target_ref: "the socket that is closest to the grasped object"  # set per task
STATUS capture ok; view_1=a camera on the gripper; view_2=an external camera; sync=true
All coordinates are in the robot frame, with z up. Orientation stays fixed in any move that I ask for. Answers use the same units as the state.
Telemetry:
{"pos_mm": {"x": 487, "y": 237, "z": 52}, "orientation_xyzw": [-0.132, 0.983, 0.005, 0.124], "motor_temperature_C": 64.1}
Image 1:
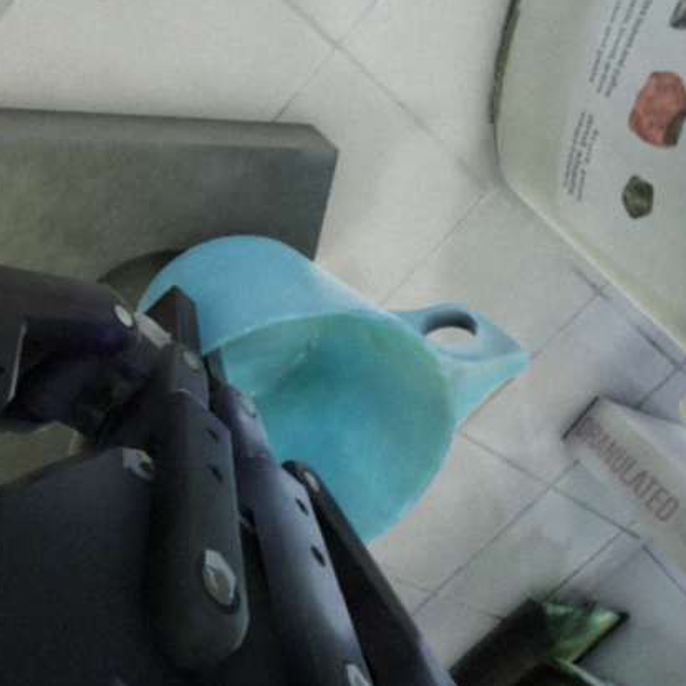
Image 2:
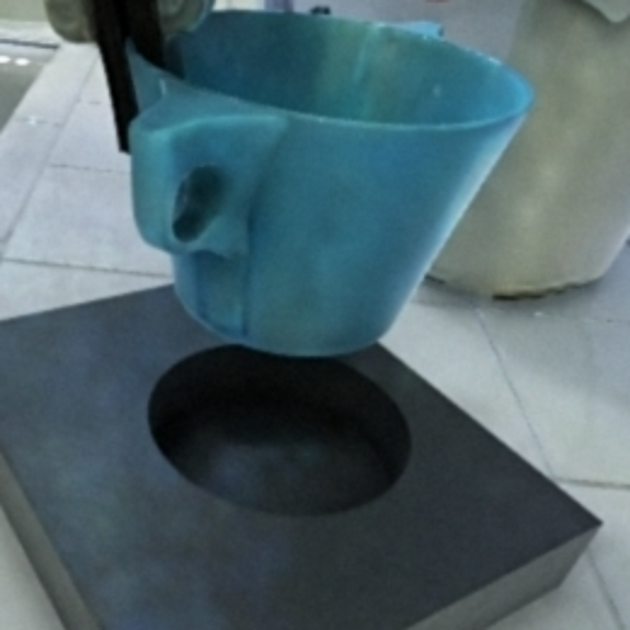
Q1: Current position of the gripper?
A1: {"x": 487, "y": 237, "z": 52}

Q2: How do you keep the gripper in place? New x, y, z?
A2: {"x": 487, "y": 237, "z": 52}

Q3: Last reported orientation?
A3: [-0.132, 0.983, 0.005, 0.124]
